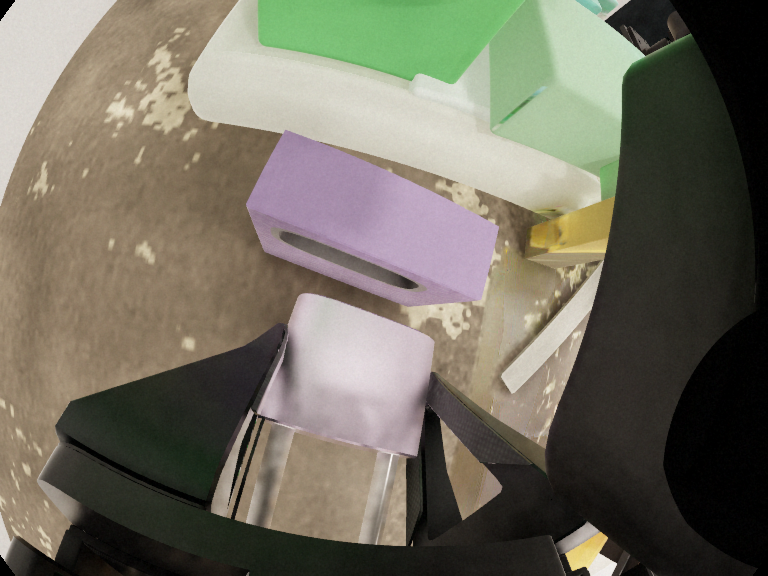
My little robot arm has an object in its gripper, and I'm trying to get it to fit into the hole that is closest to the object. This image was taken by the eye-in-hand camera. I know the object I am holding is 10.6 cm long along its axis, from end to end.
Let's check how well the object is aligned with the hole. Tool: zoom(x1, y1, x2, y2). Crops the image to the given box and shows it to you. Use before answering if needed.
zoom(200, 156, 620, 576)
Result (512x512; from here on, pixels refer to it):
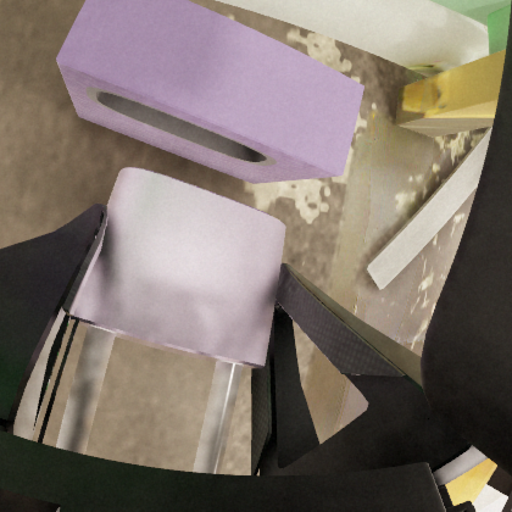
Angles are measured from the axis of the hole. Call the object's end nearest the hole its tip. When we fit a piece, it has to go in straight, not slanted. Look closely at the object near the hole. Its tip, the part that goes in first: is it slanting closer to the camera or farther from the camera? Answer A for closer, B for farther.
B
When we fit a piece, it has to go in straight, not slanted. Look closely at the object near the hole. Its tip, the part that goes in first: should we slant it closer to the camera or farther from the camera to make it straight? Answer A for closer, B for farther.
A
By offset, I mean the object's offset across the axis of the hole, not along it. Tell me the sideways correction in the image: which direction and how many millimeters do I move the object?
Left, 14 mm
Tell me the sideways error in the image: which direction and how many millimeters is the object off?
Right, 14 mm
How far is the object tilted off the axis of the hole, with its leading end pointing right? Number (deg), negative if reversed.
-3
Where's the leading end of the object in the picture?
(203, 201)
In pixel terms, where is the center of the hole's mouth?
(181, 129)
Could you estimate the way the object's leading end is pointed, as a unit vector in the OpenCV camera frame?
[0.19, -0.82, 0.53]
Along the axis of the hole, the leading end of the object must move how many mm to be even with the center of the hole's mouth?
19 mm
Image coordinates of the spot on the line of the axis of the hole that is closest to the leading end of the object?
(160, 186)
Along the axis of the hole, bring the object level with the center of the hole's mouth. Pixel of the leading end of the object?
(223, 143)
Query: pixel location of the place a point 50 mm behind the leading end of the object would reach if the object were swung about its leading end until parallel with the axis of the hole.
(152, 352)
